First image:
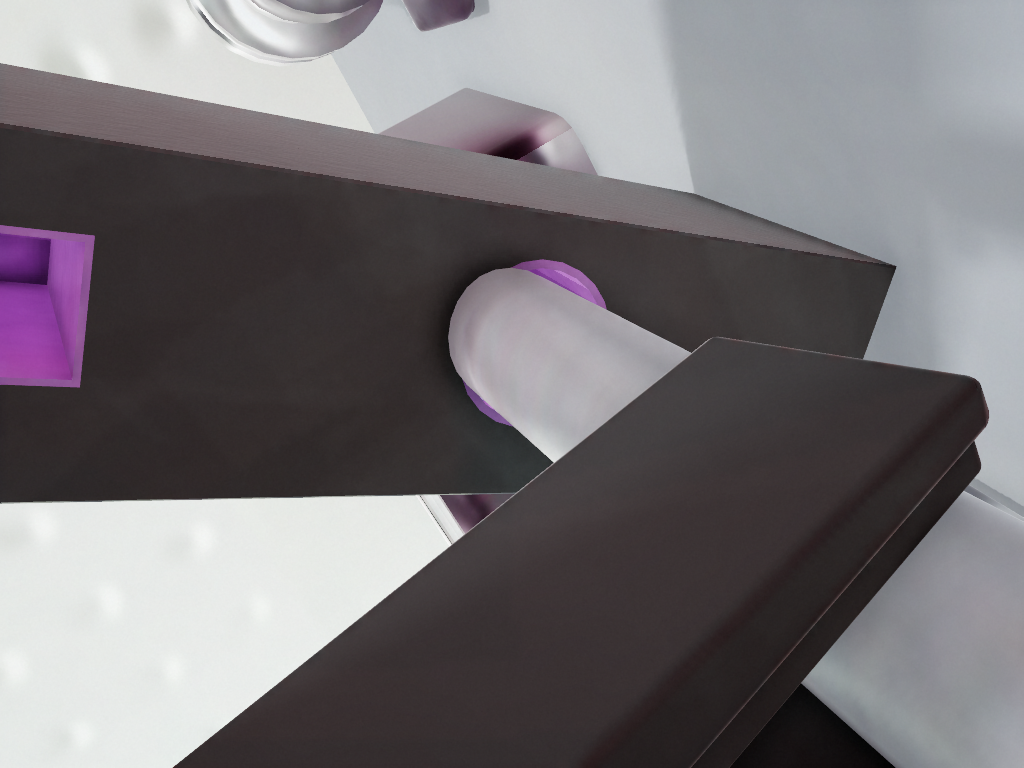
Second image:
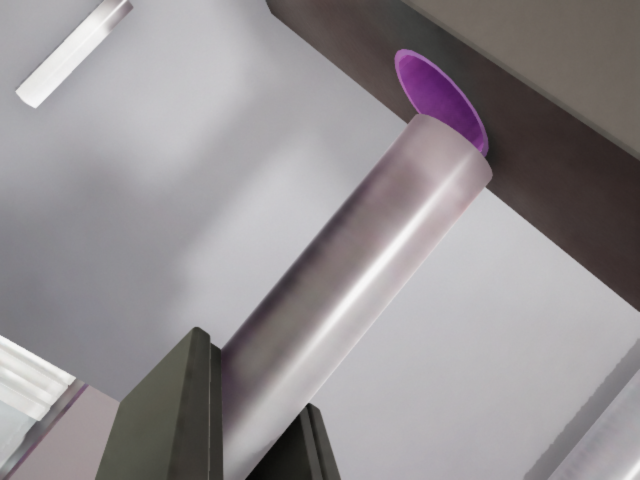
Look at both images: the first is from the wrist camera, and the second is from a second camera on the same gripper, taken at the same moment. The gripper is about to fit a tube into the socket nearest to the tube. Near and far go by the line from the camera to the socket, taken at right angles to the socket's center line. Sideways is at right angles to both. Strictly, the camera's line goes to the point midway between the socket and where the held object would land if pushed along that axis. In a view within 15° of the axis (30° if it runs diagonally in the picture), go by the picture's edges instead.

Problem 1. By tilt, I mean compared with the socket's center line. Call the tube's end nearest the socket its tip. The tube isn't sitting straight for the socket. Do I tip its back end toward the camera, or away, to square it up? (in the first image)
Away

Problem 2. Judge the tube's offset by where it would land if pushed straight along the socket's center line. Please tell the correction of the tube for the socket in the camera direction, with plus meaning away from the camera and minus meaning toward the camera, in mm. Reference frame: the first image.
+8.0 mm

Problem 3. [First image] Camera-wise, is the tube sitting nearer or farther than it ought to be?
nearer

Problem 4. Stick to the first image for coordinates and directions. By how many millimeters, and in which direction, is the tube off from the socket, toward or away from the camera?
8.0 mm toward the camera
